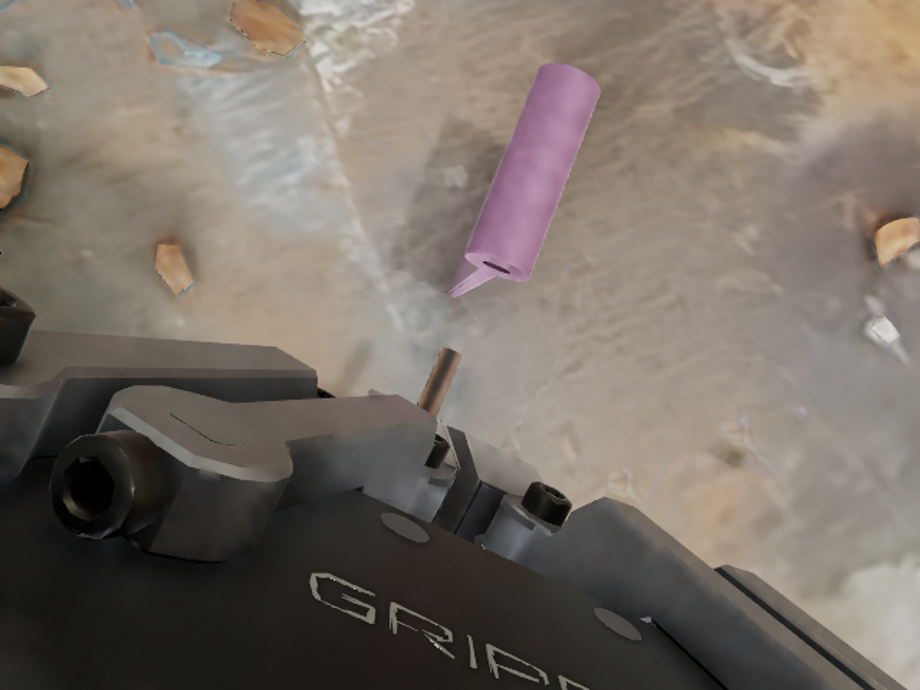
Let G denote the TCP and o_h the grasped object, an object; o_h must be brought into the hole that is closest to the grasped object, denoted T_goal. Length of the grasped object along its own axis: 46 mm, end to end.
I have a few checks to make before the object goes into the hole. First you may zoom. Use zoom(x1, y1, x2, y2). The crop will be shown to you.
zoom(270, 200, 530, 460)
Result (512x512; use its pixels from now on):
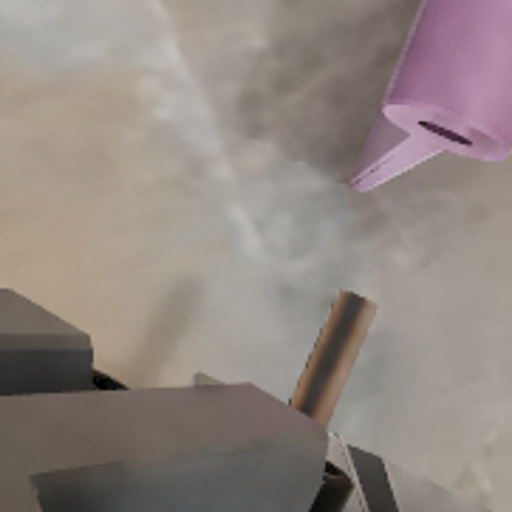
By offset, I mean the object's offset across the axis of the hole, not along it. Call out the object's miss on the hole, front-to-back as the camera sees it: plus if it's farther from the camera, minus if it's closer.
-4.6 mm
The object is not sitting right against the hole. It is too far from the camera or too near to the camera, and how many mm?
Too near to the camera, by 4.6 mm.
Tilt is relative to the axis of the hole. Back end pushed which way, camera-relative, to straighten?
Away from the camera.
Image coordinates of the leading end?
[358, 297]
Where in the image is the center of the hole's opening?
[445, 133]
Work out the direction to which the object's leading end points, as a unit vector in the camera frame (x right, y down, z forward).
[0.36, -0.86, 0.36]
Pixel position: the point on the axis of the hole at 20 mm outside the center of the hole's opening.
[378, 306]
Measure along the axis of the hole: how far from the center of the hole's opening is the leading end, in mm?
20.4 mm
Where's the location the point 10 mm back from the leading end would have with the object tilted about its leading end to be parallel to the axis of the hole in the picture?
[322, 388]
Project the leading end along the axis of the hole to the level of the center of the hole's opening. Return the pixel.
[429, 115]
